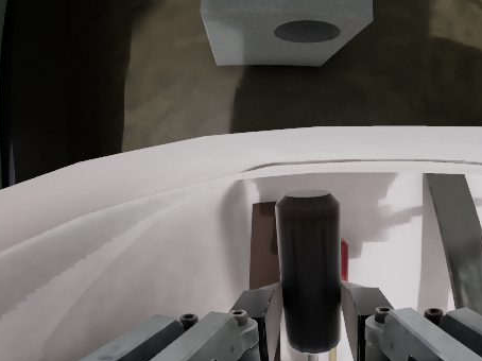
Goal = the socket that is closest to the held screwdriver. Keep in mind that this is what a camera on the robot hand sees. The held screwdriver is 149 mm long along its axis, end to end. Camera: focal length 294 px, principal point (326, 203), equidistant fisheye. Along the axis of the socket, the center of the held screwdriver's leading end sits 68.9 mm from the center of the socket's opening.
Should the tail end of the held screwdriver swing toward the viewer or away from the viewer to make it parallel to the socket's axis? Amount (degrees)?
1° away
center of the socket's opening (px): (307, 32)
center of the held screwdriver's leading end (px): (307, 192)
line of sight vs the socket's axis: 69°
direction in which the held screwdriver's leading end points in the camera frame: [-0.01, -0.98, -0.20]
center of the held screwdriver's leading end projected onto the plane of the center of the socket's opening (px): (307, 31)
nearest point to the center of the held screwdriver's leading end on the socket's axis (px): (307, 191)
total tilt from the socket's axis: 1°
